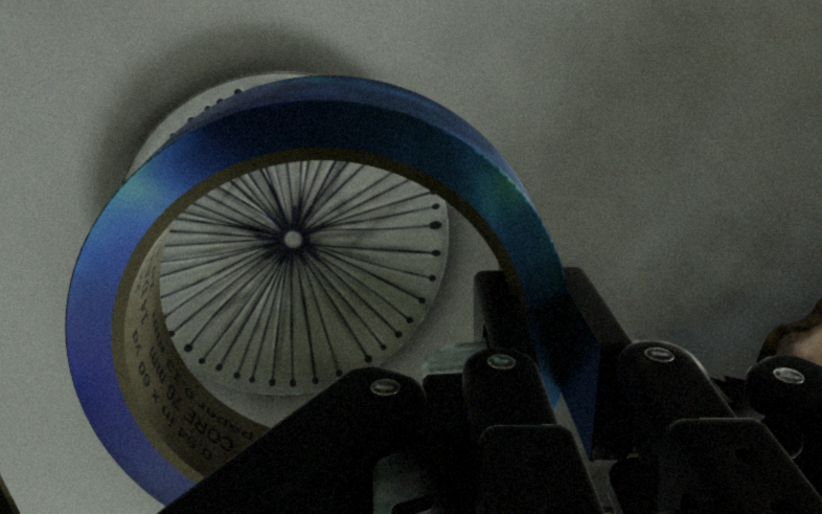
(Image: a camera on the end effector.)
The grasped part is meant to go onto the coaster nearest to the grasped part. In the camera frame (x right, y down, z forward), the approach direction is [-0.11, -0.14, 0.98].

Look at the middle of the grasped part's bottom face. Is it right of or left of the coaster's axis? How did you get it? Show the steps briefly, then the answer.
Leading end at (331, 292), coaster at (285, 238)
Gap along the axis ≈ 72.9 mm
Pushed straight on, it lands at (336, 226)
Its miss has a component of 52.0 px right
Scale that way ≈ 3.26 px/mm
Offset = 52.0 / 3.26 = 16.0 mm
So: right

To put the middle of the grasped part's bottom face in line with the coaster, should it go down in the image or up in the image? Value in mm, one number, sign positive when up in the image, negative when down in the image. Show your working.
Leading end at (331, 292), coaster at (285, 238)
Gap along the axis ≈ 72.9 mm
Pushed straight on, it lands at (336, 226)
Its miss has a component of 10.6 px up in the image
Scale that way ≈ 3.16 px/mm
Offset = 10.6 / 3.16 = 3.4 mm
So: -3.4

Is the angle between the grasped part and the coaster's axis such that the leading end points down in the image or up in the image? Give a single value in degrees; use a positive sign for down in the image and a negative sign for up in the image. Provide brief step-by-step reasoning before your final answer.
Leading end at (331, 292)
20 mm back along its center line: (325, 336)
If it were straight, that would be at (329, 320)
The difference has a component of 16.1 px down in the image
At about 4.9 px/mm, that's 16.1 / 4.9 = 3.3 mm
Its tail end leans asin(3.3 / 20) = 9° that way, so its leading end points up in the image
So: -9

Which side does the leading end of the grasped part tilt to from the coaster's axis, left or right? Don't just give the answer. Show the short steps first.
Leading end at (331, 292)
20 mm back along its center line: (325, 336)
If it were straight, that would be at (329, 320)
The difference has a component of 4.5 px left
At about 5.12 px/mm, that's 4.5 / 5.12 = 0.9 mm
Its tail end leans asin(0.9 / 20) = 3° that way, so its leading end points right
So: right

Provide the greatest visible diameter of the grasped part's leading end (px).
438

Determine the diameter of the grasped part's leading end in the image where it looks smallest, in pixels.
399

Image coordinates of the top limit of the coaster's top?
(280, 70)

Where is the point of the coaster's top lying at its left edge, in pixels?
(112, 242)

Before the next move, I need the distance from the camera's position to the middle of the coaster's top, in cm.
25.2 cm

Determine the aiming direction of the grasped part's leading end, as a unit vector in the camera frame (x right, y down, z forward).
[-0.06, -0.30, 0.95]

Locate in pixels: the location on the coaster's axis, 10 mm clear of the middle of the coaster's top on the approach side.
(282, 245)

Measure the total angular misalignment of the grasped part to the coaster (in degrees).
10
